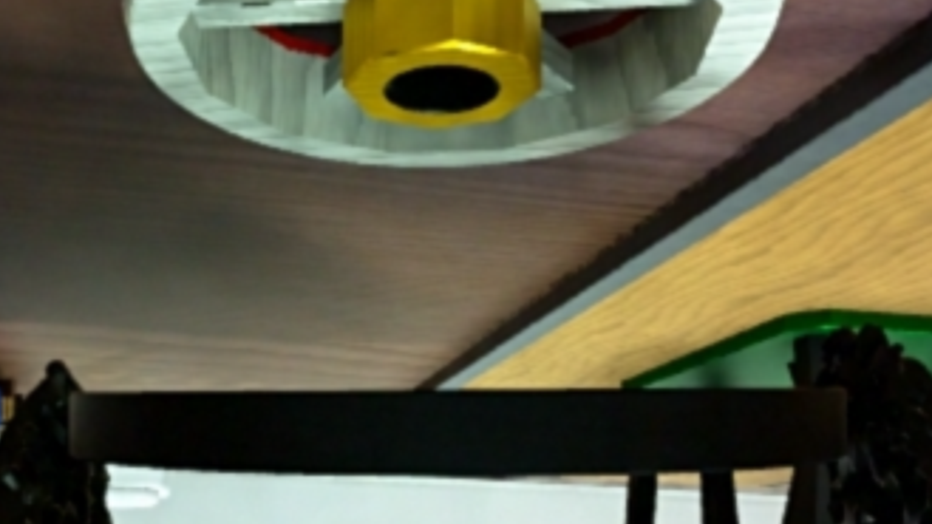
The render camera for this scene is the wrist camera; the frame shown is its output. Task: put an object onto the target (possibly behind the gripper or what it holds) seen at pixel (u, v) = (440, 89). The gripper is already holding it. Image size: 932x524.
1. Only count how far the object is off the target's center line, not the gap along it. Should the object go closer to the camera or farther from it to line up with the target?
Closer
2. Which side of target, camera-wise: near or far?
Far.
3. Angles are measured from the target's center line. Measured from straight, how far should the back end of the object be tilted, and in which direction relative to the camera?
10°, toward the camera
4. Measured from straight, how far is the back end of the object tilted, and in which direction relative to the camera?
10°, away from the camera
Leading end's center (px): (439, 389)
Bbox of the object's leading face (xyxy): [69, 386, 842, 391]
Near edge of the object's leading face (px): (441, 389)
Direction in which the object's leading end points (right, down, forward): [-0.01, -1.00, 0.04]
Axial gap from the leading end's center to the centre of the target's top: 30.9 mm
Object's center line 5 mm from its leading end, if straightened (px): (439, 439)
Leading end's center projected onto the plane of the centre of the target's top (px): (440, 98)
